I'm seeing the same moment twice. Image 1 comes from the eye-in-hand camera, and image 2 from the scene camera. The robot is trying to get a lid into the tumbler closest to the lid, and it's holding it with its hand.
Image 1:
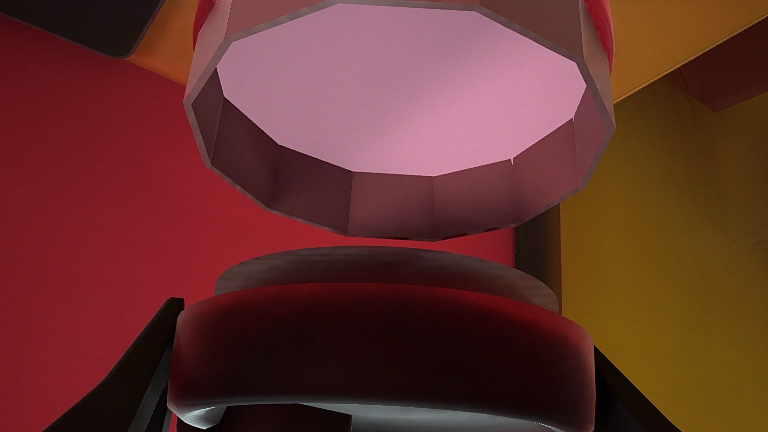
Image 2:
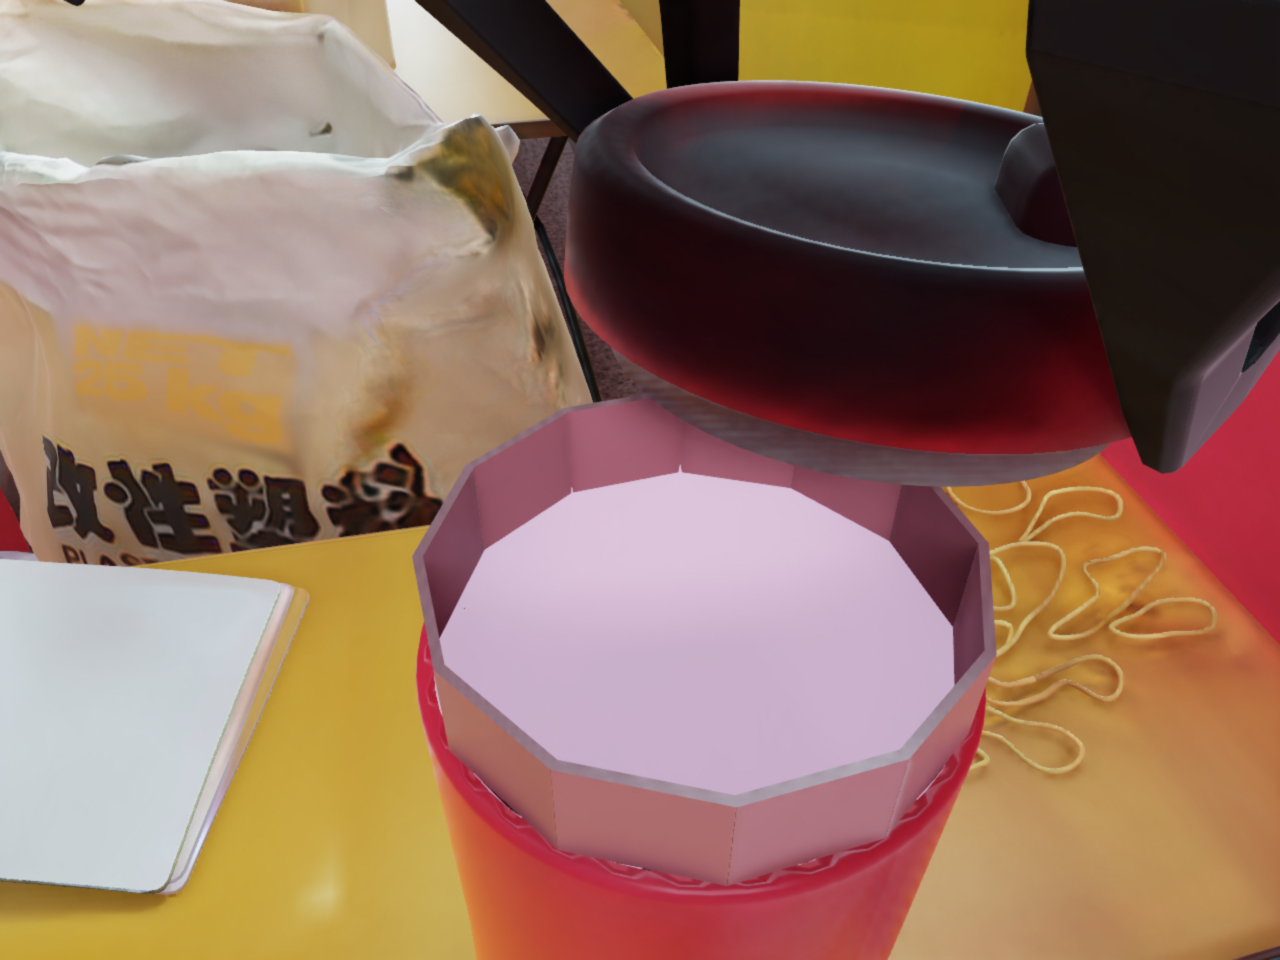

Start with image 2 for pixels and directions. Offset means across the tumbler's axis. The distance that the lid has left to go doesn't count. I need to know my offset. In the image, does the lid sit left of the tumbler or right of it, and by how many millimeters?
Right of it, 18.1 mm
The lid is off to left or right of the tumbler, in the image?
Right
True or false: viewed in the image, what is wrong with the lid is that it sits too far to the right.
True
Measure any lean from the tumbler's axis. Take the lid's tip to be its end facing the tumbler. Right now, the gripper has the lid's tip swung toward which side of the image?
Left
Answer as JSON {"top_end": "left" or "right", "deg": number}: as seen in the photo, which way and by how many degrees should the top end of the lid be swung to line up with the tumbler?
{"top_end": "left", "deg": 4}
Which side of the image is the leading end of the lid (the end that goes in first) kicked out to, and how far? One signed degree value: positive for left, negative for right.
4°
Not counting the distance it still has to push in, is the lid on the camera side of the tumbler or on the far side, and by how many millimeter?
On the far side, 28.0 mm.
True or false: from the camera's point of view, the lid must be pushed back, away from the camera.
False
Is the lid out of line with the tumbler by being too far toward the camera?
No
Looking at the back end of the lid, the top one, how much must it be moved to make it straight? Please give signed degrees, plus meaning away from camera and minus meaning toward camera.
-5°
